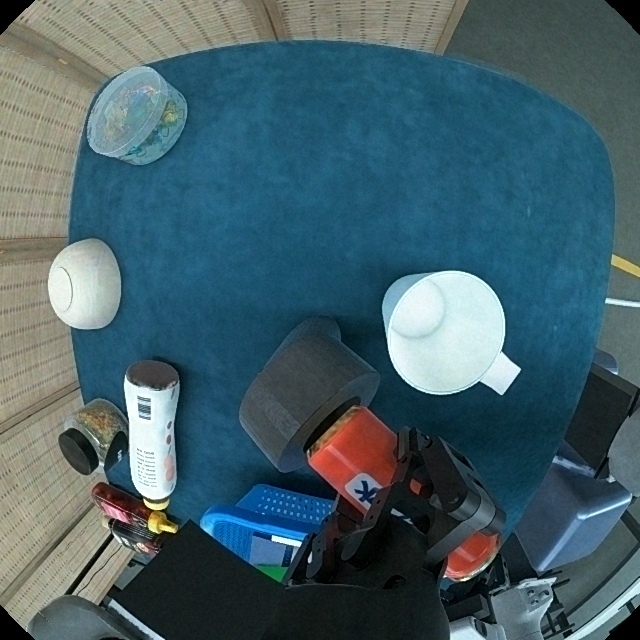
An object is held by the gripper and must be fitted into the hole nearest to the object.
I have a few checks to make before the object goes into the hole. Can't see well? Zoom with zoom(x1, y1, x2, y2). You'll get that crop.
zoom(230, 280, 590, 640)
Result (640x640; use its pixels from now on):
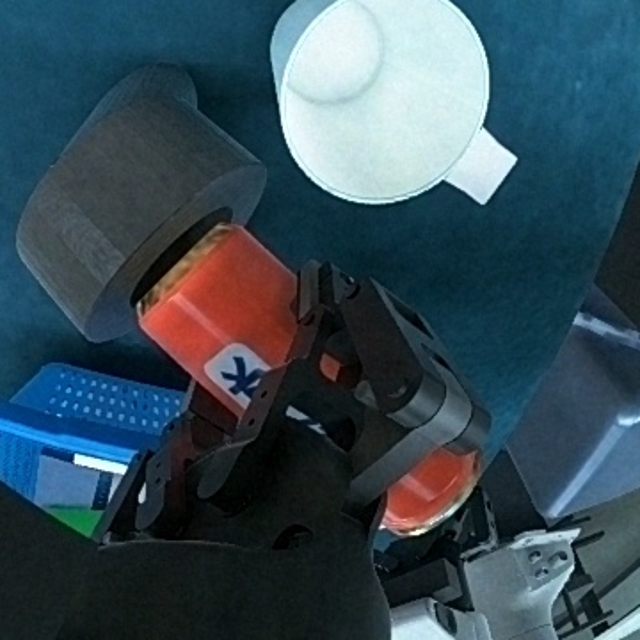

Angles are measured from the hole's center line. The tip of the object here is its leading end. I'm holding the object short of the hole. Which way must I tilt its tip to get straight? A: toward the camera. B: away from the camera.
B

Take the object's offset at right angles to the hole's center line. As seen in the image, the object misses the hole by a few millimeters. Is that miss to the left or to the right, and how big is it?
To the left, 2.8 mm

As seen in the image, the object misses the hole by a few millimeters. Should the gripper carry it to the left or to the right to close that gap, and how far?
To the right, 2.8 mm

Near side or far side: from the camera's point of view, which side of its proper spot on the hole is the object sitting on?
Near side

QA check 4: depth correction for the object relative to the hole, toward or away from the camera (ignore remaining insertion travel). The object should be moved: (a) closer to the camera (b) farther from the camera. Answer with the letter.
b
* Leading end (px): [178, 264]
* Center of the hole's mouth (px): [183, 259]
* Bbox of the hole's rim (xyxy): [129, 206, 233, 308]
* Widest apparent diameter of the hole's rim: 141 px
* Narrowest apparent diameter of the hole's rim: 36 px
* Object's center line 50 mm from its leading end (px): [272, 351]
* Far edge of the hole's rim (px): [194, 270]
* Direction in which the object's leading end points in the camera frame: [-0.70, -0.64, 0.30]
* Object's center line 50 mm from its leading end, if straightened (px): [274, 354]
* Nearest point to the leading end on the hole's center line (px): [191, 267]
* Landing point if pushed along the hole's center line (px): [169, 255]
